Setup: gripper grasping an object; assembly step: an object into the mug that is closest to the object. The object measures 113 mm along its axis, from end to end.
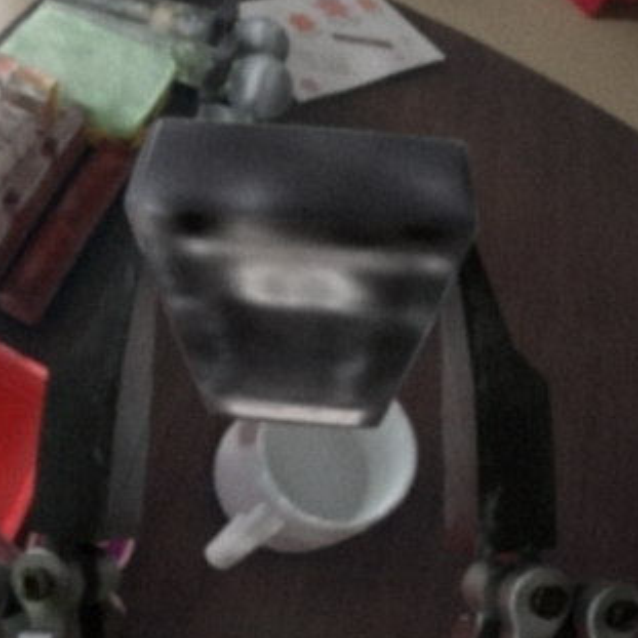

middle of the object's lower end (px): (296, 400)
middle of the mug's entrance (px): (340, 446)
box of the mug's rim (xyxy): [264, 373, 411, 522]
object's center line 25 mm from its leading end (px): (297, 373)
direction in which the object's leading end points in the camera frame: [-0.02, 0.58, 0.82]
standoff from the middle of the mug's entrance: 95.2 mm
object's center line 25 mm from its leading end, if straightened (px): (321, 375)
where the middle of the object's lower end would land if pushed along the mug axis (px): (238, 456)
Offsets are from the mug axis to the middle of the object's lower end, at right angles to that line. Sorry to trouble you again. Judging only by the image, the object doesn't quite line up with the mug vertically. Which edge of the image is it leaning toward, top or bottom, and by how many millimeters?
Bottom, 8.6 mm
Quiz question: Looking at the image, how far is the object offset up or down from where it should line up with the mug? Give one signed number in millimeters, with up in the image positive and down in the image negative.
-8.6 mm
